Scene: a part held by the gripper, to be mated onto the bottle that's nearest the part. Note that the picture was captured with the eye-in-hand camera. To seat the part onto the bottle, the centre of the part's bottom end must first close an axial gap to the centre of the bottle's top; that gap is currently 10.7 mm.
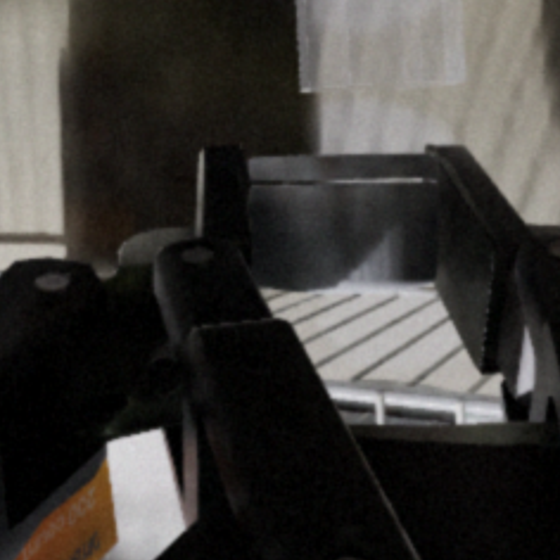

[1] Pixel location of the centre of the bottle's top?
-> [380, 87]
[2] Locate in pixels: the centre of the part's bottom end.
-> [341, 156]
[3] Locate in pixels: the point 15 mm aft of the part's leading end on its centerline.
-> [345, 248]
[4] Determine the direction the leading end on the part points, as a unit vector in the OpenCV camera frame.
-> [-0.02, -1.00, 0.09]
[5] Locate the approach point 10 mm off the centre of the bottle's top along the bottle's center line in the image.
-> [383, 151]
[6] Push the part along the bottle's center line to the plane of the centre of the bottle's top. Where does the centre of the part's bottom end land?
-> [338, 91]
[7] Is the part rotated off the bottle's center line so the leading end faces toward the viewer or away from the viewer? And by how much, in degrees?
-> away, 2°
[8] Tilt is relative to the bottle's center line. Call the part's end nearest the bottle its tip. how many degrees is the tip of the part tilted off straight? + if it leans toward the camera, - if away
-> -2°
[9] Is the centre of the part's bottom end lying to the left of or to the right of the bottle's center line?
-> left
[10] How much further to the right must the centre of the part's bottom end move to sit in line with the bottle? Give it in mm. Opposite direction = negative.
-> +6.6
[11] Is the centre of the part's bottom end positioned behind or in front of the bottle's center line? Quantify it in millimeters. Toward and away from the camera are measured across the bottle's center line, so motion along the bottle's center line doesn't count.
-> Hard to tell from this view: probably between 2.0 mm behind and 30.0 mm behind. I'd look again from closer, or from another side.
